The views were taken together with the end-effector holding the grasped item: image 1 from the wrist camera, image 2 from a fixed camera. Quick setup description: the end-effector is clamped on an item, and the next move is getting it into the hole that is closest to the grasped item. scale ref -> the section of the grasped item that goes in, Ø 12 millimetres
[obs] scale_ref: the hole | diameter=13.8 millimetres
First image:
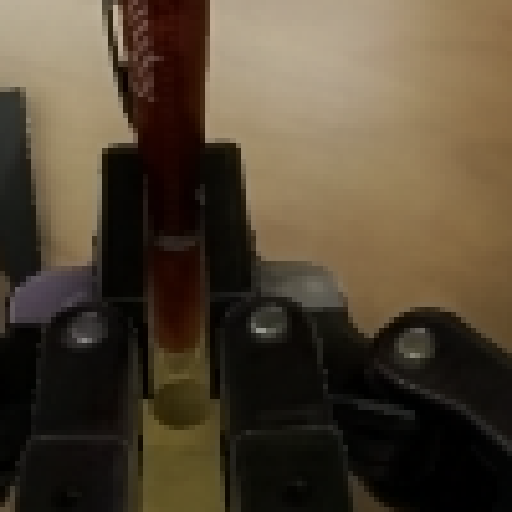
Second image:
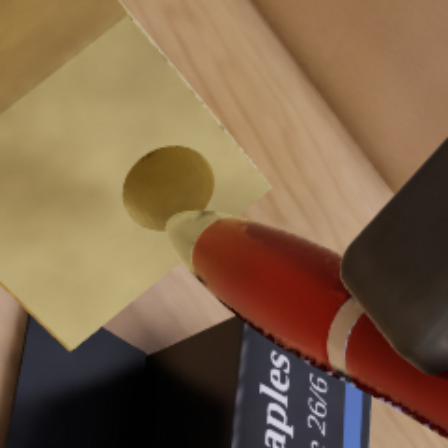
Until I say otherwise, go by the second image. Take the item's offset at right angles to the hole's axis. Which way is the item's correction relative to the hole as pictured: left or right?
Right

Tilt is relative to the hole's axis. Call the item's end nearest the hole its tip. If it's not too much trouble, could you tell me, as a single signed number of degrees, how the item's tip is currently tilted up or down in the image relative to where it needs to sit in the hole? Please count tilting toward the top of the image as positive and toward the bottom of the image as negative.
-10°

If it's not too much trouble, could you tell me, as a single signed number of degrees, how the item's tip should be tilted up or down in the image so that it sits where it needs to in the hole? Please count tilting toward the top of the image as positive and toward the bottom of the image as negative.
+10°

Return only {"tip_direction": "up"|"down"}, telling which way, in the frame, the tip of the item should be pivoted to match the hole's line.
{"tip_direction": "up"}

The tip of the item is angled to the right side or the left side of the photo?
It is angled to the left side.

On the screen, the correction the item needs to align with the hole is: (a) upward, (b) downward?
(a) upward
